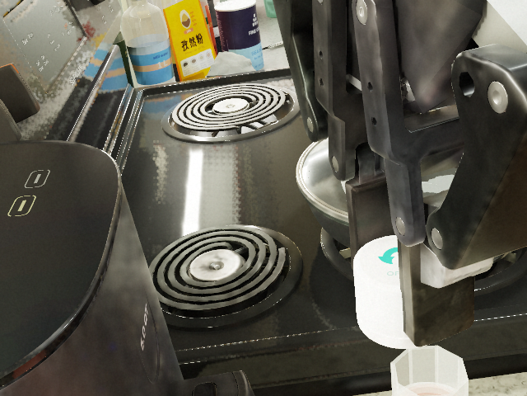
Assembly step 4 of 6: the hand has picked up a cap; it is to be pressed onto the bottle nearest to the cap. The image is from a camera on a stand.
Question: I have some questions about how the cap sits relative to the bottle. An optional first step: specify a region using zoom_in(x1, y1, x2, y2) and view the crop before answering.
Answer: zoom_in(290, 166, 520, 396)
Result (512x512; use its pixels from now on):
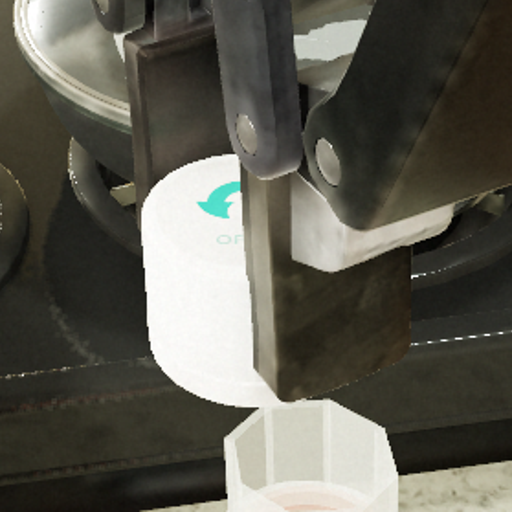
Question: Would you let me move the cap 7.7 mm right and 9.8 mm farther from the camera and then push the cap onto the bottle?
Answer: Not yet. That move goes the wrong way. Shift the cap 7.7 mm right and 9.8 mm closer to the camera. Then guide it straight on.
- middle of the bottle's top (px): x=309, y=456
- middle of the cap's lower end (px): x=252, y=335
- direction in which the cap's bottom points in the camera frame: [0.14, 0.86, 0.50]
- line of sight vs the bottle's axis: 45°
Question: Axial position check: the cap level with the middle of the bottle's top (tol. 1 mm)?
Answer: no
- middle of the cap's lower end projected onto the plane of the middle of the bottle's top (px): x=254, y=408
